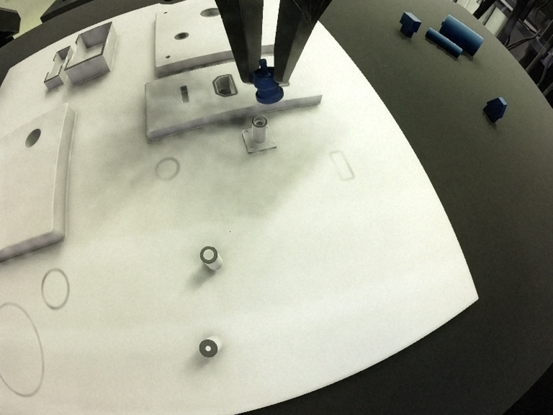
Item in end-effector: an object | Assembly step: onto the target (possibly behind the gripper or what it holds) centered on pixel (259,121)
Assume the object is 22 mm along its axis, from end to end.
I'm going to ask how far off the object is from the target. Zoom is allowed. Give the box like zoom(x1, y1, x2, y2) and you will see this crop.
zoom(230, 30, 340, 140)
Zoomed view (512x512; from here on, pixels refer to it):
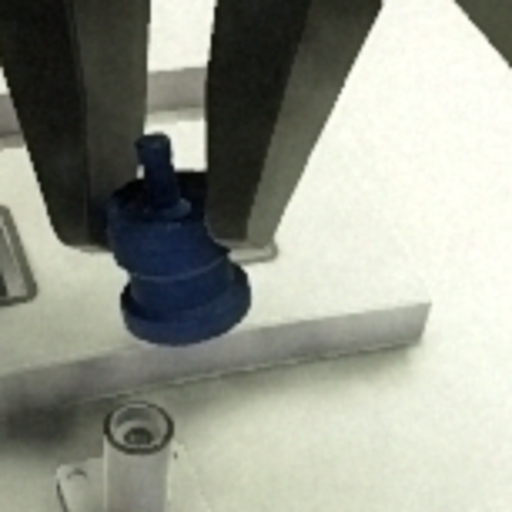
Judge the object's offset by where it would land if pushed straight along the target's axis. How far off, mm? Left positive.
-5 mm
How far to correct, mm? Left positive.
5 mm
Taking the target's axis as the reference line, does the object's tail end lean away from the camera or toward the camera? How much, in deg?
away, 10°
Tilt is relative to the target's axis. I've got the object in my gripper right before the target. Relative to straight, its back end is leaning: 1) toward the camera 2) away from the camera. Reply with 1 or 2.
2
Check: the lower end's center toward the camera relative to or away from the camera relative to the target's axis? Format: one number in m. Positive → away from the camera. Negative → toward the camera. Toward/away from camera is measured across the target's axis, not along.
+0.004
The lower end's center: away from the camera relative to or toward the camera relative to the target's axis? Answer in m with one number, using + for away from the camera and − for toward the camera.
+0.004
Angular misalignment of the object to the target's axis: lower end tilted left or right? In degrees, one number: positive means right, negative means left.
+13
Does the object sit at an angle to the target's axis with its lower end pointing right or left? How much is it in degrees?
right, 13°
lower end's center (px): (188, 311)
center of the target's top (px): (138, 425)
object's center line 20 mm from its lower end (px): (155, 154)
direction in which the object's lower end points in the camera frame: [0.15, 0.53, 0.83]
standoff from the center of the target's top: 0.015 m
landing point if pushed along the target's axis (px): (181, 400)
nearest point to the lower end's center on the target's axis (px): (142, 336)
